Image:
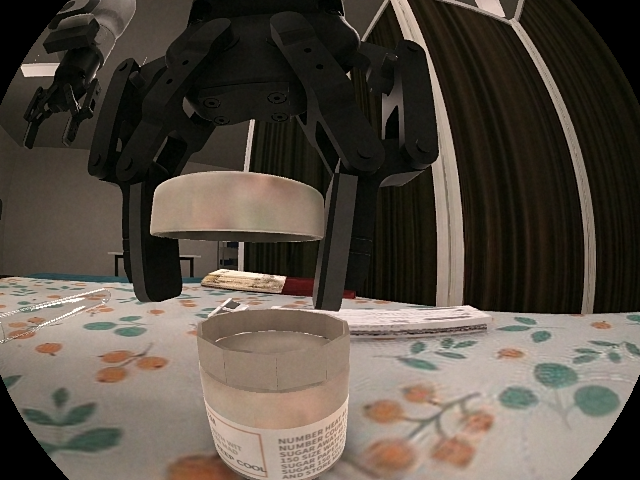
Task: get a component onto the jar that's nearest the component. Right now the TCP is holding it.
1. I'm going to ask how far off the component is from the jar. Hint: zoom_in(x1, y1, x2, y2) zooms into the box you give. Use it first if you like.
zoom_in(0, 80, 390, 470)
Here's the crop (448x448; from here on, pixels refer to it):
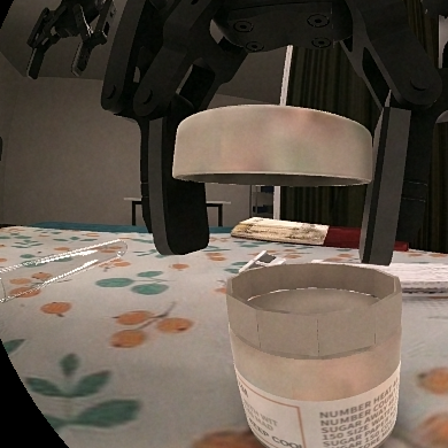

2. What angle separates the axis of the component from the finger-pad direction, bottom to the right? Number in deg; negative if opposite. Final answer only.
0

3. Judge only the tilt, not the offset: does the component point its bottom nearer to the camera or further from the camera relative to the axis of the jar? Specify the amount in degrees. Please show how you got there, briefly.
If it were straight, the component would be seen about 94° from end-on
It's seen about 93° from end-on
Its rear end leans 94 - 93 = 1° nearer to the camera, so its bottom points further from the camera
Final answer: 1° further

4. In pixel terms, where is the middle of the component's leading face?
x=272, y=181

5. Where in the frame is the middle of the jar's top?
x=313, y=281

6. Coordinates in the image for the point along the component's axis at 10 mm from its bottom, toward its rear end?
x=273, y=145

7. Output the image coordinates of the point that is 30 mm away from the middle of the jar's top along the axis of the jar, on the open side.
x=313, y=171

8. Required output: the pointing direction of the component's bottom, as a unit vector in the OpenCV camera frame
[0.00, 1.00, -0.06]

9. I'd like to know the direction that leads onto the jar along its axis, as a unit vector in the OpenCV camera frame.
[-0.01, 1.00, -0.07]

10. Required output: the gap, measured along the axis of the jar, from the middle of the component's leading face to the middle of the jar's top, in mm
27.2

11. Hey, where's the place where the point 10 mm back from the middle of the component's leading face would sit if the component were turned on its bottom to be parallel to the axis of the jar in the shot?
x=274, y=145

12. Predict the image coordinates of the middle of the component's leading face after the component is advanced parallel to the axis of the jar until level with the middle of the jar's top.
x=273, y=278
